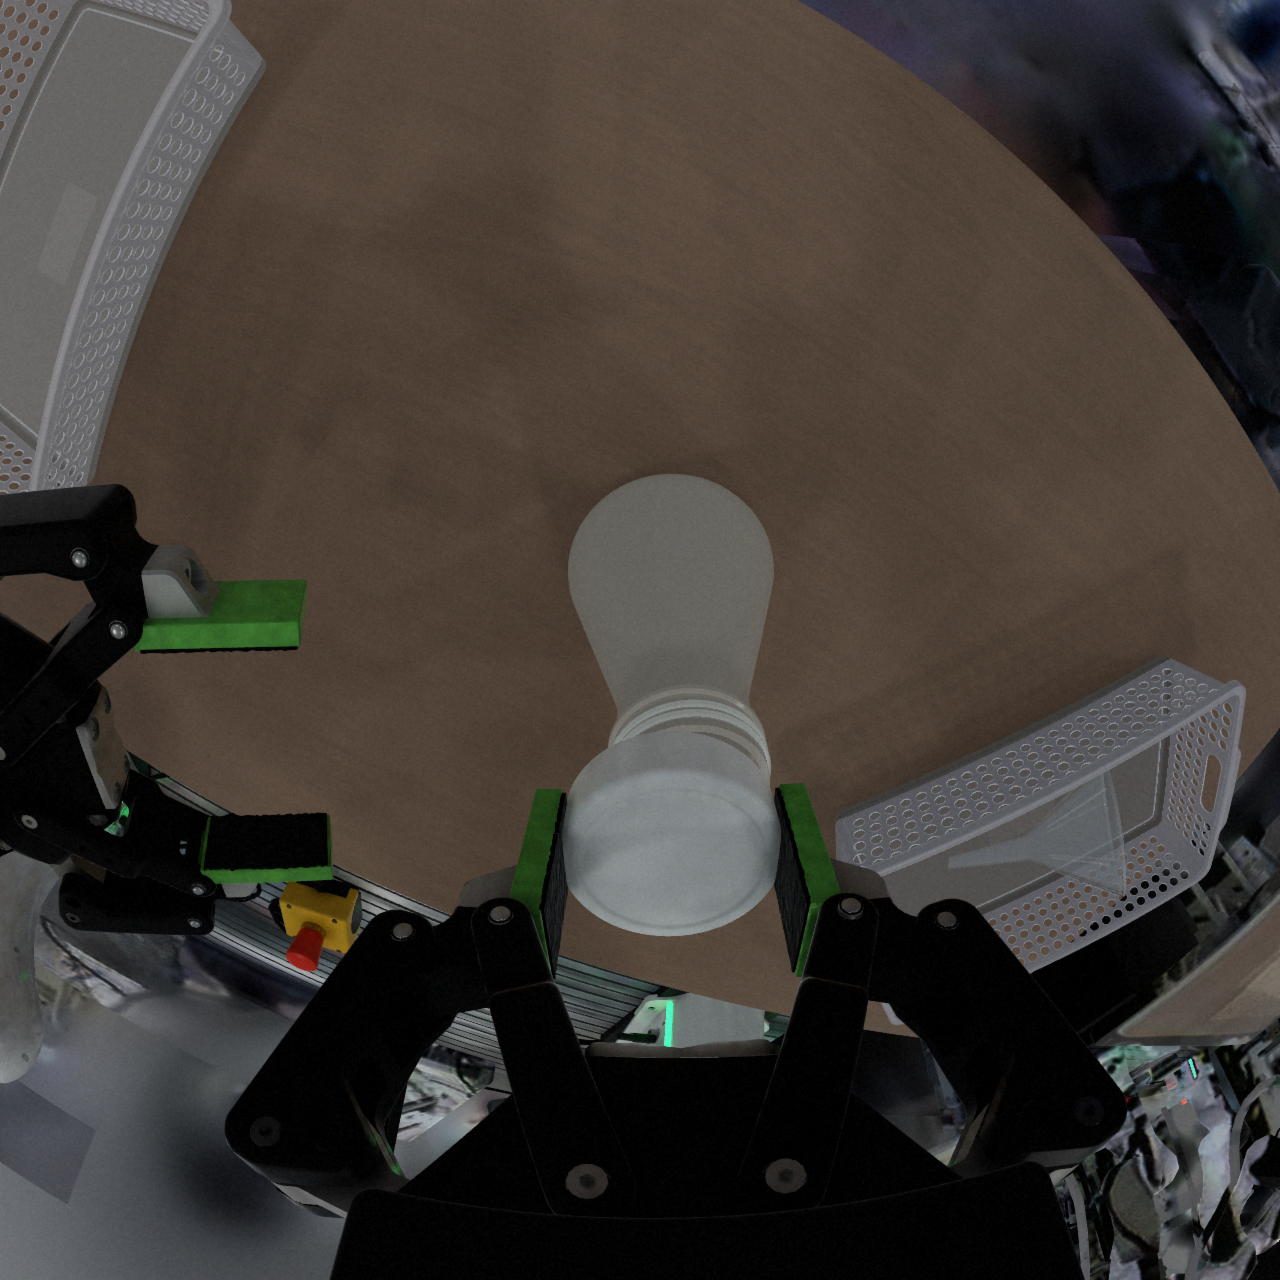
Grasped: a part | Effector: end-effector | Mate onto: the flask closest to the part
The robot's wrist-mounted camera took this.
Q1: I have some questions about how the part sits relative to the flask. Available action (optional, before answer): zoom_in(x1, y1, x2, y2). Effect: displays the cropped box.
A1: zoom_in(520, 660, 880, 1020)
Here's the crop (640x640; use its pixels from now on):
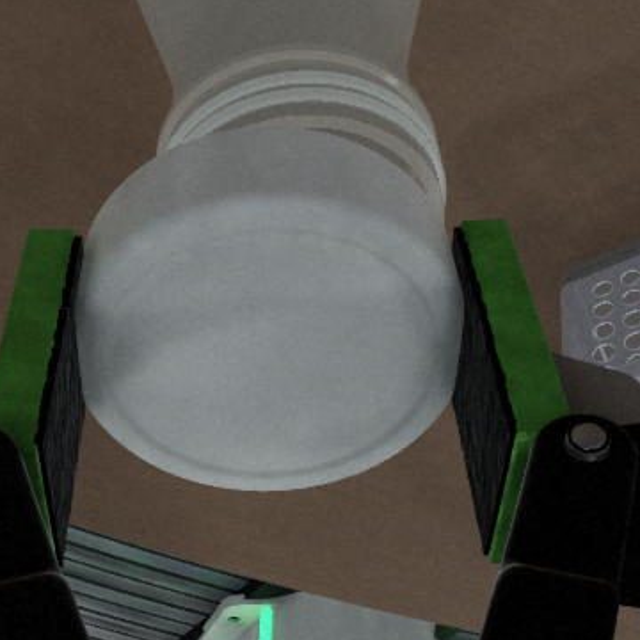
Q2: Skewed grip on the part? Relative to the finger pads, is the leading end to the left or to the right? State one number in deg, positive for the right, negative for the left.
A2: 0
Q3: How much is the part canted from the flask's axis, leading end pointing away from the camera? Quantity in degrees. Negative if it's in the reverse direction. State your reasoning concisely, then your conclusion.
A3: If it were straight, the part would be seen about 45° from end-on
It's seen about 38° from end-on
Its tail end leans 45 - 38 = 7° nearer to the camera, so its leading end points further from the camera
Final answer: 7
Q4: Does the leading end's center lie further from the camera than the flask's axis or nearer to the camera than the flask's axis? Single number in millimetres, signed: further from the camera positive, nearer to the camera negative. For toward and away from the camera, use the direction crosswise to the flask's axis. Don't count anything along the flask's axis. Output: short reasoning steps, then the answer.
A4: Leading end at (266, 280), flask at (304, 230)
Gap along the axis ≈ 14.5 mm
Pushed straight on, it lands at (264, 216)
Its miss has a component of 17.0 px nearer to the camera
Scale that way ≈ 4.71 px/mm
Offset = 17.0 / 4.71 = 3.6 mm
Final answer: -3.6
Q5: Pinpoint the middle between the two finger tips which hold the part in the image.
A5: (267, 280)
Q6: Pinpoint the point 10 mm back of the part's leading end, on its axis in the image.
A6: (268, 324)
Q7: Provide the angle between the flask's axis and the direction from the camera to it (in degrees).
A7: 42°
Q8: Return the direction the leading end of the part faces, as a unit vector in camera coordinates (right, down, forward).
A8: [0.01, -0.38, 0.92]
